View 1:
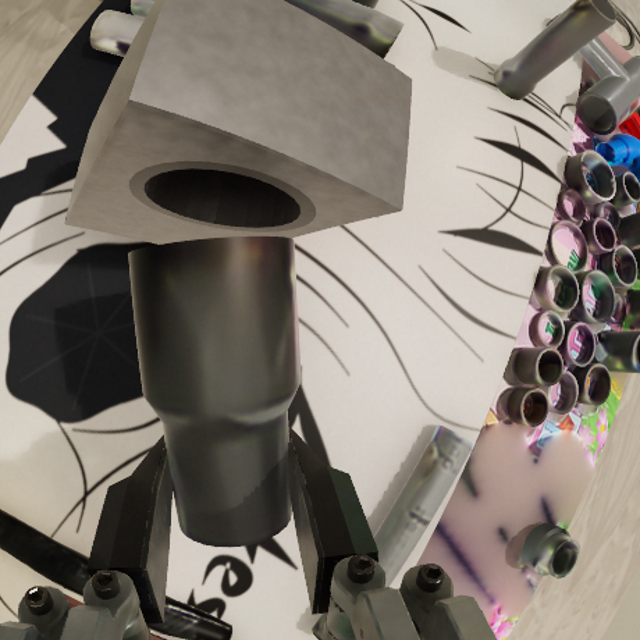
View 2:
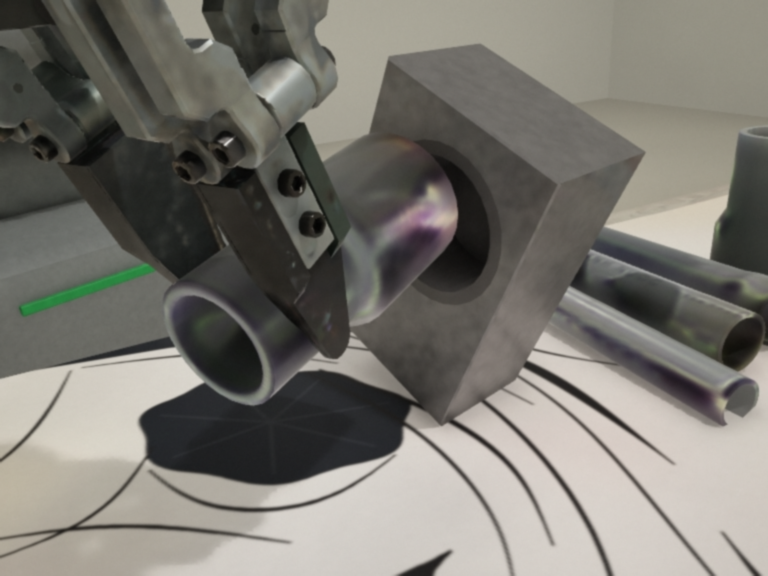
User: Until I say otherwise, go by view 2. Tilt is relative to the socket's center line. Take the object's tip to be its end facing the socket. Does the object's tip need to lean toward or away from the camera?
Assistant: It needs to lean toward the camera.
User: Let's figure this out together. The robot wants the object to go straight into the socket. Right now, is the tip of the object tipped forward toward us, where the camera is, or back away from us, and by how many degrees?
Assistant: Back away from us, 9 degrees.
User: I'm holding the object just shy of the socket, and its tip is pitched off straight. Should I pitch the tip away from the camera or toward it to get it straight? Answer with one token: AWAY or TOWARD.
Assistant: TOWARD
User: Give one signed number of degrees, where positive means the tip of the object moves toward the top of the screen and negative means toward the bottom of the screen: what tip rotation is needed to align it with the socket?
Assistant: -15
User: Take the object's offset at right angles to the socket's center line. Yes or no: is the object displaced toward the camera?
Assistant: Yes
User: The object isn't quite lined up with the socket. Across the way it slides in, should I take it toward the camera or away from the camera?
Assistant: away
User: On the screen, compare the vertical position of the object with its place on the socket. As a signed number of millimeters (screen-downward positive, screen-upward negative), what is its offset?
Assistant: -12 mm
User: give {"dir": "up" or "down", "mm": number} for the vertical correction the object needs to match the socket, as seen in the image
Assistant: {"dir": "down", "mm": 12}
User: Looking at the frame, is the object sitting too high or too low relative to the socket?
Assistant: Too high
